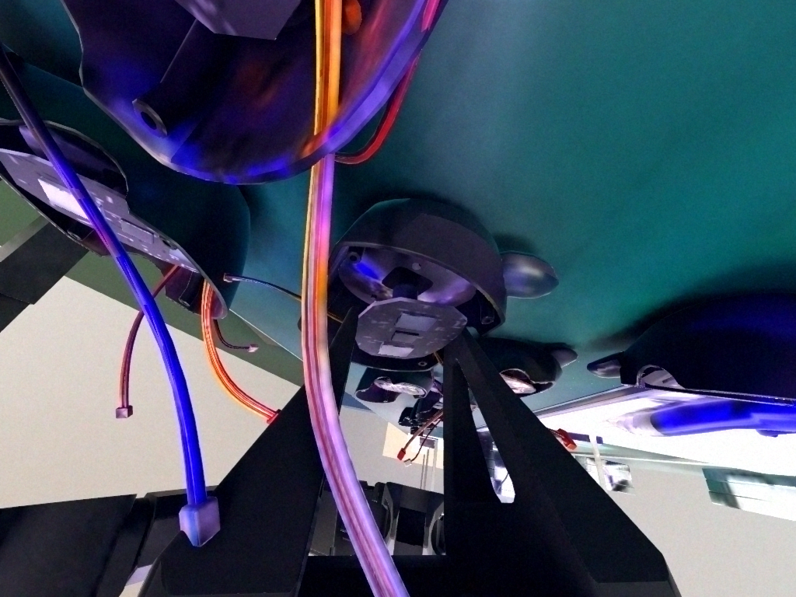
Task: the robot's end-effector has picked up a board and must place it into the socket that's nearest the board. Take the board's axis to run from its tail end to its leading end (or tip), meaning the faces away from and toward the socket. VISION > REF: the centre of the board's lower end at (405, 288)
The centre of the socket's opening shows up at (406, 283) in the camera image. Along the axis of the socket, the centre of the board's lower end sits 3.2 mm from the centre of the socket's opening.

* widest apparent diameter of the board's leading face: 25 px
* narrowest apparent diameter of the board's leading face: 13 px
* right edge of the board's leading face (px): (417, 289)
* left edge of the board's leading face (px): (392, 287)
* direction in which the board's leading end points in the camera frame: [0.06, -0.87, 0.49]
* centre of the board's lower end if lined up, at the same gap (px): (405, 288)
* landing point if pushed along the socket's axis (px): (406, 283)
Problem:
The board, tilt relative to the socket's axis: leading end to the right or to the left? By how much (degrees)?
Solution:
left, 7 deg
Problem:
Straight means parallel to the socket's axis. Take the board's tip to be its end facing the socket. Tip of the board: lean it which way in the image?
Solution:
Right
